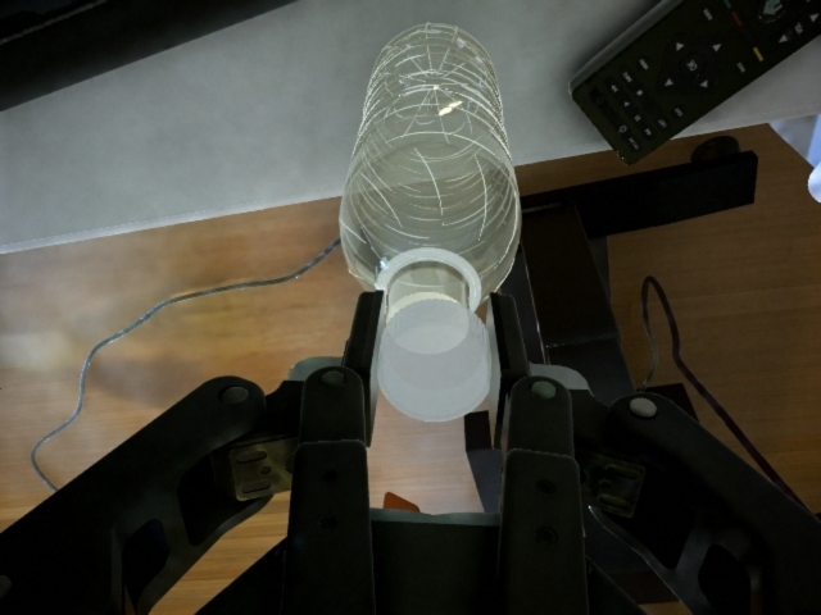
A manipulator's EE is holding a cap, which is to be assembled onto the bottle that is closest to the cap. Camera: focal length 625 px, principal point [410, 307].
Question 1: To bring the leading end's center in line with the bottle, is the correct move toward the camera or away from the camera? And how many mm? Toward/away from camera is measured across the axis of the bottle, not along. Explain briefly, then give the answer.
Leading end at [435, 348], bottle at [427, 324]
Gap along the axis ≈ 14.4 mm
Pushed straight on, it lands at [435, 313]
Its miss has a component of 11.5 px toward the camera
Scale that way ≈ 2.67 px/mm
Offset = 11.5 / 2.67 = 4.3 mm
=> Away, 4.3 mm

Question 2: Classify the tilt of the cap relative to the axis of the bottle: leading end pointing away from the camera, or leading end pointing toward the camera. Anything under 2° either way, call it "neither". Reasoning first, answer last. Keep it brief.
If it were straight, the cap would be seen about 44° from end-on
It's seen about 28° from end-on
Its rear end leans 44 - 28 = 16° toward the camera, so its leading end points away from the camera
=> Away
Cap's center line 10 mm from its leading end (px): [435, 367]
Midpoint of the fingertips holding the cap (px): [435, 322]
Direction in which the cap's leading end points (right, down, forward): [0.04, -0.42, 0.91]
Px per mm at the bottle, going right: 3.5
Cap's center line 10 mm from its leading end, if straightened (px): [434, 376]
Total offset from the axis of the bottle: 4.8 mm
